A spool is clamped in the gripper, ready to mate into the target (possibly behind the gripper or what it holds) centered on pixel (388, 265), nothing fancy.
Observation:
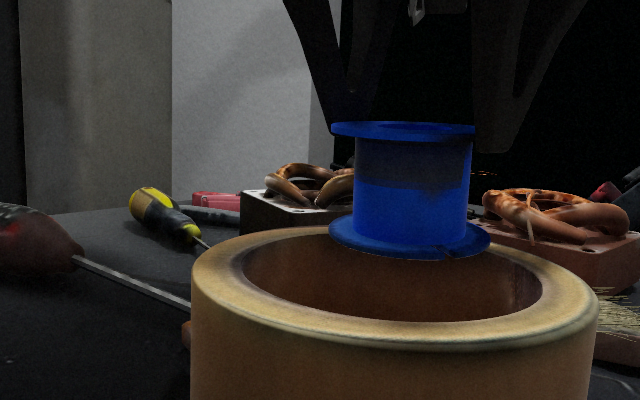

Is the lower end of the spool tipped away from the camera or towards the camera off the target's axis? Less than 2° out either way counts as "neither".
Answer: Away
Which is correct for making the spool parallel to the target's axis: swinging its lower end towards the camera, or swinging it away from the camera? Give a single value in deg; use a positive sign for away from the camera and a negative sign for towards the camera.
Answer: -3
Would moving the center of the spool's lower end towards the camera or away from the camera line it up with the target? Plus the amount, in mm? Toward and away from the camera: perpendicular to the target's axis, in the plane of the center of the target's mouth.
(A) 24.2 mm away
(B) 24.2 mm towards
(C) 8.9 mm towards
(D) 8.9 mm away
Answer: B
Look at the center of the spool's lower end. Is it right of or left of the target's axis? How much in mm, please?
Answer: 4.9 mm right
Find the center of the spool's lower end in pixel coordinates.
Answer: (407, 234)
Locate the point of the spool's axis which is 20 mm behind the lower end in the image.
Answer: (411, 172)
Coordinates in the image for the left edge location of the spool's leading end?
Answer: (328, 229)
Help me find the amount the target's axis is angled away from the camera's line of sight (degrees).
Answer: 74
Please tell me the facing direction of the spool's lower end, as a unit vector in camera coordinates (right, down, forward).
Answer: [-0.03, 0.98, 0.21]
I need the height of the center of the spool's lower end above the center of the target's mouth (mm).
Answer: 3.6
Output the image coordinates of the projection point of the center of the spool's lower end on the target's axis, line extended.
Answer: (389, 253)
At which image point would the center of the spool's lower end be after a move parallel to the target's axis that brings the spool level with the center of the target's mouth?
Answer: (406, 246)
